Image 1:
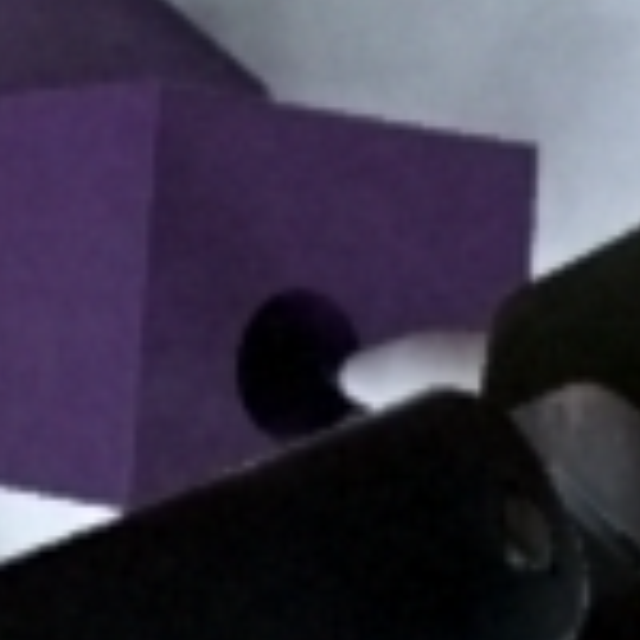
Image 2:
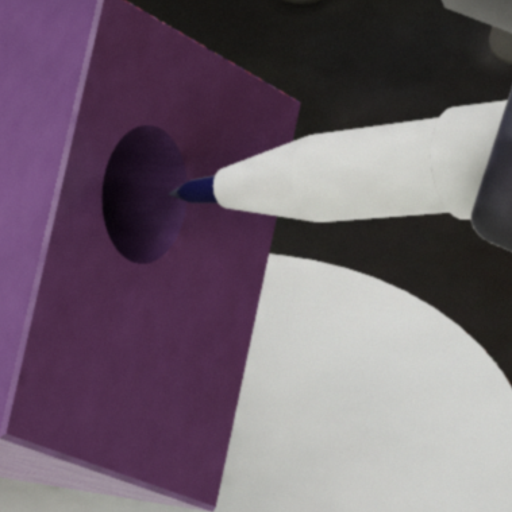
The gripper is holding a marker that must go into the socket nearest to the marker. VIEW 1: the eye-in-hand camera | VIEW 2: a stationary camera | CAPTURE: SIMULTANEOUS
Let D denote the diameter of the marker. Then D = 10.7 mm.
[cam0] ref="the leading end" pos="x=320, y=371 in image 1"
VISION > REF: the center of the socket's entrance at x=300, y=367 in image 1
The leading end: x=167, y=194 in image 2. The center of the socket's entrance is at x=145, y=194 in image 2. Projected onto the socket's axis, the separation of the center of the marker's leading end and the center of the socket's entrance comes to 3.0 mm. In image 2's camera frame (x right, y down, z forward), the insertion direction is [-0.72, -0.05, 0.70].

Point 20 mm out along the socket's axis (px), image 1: x=444, y=376
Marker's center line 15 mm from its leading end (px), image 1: x=410, y=380
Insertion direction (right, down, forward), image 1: [-0.69, 0.07, 0.72]
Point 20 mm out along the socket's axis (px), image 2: x=306, y=203
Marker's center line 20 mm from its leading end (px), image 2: x=333, y=176
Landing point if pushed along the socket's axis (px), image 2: x=144, y=193
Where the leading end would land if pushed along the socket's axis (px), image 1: x=299, y=370
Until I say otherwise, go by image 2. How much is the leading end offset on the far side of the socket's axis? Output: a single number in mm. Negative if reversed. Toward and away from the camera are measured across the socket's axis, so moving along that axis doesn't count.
-0.2
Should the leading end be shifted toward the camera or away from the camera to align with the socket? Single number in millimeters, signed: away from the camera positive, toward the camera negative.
0.2
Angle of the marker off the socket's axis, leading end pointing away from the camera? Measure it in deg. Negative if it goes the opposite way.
-1
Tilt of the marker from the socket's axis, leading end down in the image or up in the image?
Down
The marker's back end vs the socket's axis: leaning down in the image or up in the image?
Up
